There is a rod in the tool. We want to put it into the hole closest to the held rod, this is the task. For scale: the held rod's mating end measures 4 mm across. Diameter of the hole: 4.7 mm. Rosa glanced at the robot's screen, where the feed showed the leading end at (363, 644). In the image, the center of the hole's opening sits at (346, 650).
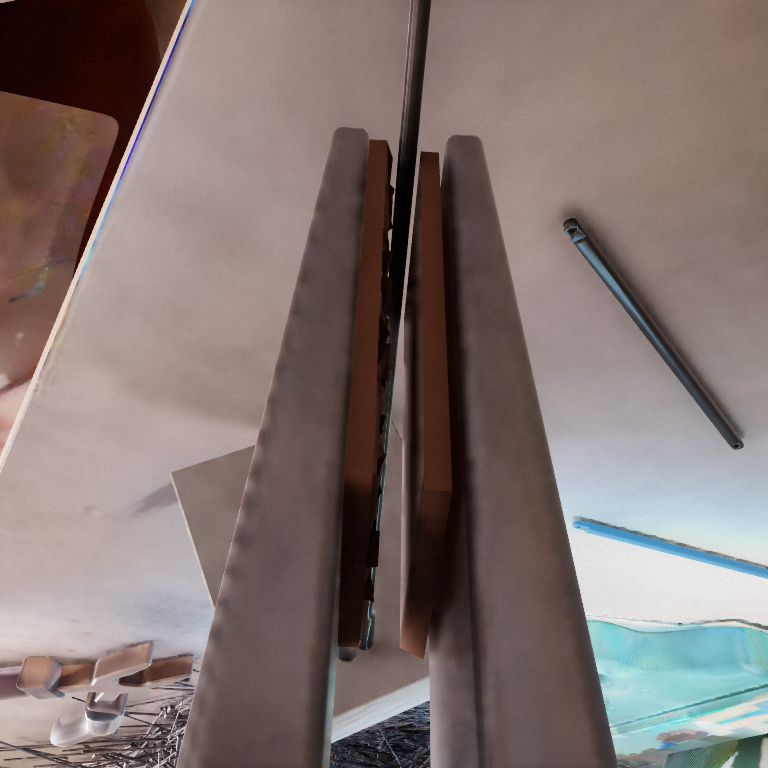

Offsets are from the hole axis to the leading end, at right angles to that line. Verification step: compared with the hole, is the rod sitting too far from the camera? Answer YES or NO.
YES
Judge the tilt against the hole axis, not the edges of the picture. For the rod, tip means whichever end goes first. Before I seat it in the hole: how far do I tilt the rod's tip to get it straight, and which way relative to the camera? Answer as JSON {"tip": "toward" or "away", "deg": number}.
{"tip": "away", "deg": 9}
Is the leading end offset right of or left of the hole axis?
right
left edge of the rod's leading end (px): (355, 643)
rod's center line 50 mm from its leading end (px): (376, 504)
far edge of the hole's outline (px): (347, 639)
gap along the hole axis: 0 mm
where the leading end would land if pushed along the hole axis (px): (363, 644)
